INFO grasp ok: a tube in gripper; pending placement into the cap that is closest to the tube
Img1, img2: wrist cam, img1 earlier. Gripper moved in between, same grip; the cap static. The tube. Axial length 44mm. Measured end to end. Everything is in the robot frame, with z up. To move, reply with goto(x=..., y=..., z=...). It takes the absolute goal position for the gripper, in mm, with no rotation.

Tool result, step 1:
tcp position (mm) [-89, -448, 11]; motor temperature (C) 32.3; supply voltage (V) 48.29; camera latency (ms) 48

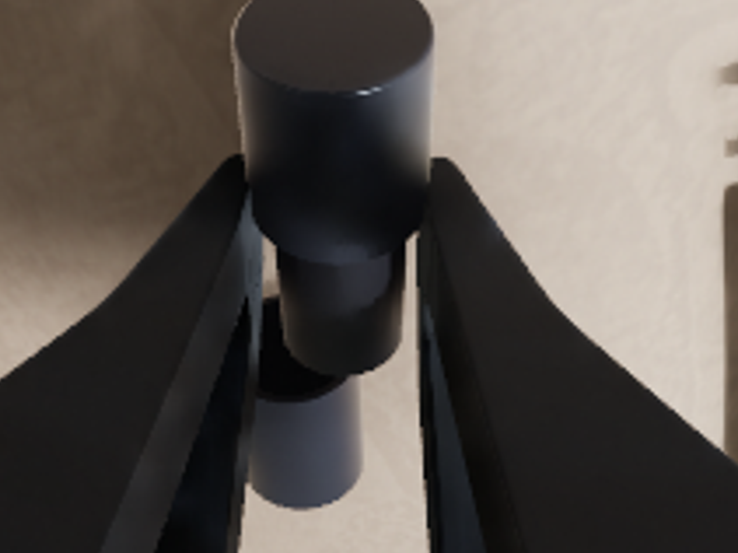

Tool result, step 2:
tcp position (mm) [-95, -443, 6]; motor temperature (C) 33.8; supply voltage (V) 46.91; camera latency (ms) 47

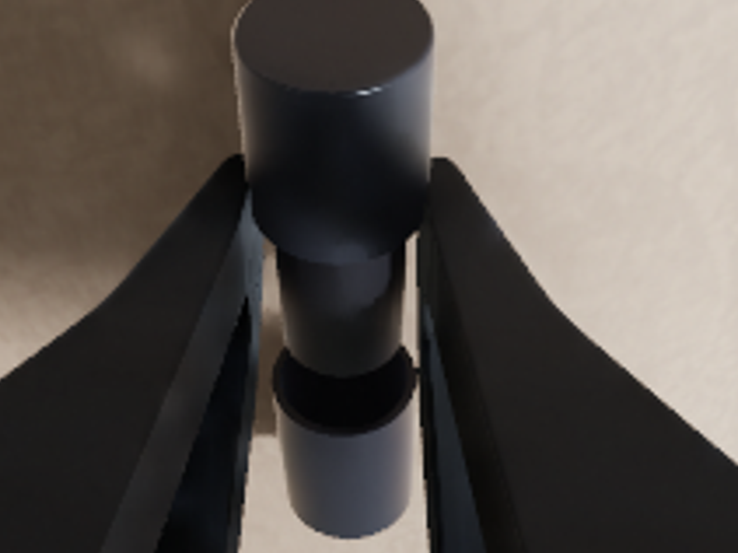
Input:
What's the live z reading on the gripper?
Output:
6 mm

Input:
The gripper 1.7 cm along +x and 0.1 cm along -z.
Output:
goto(x=-78, y=-443, z=5)

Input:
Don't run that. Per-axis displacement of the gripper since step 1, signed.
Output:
[-6, 5, -5]
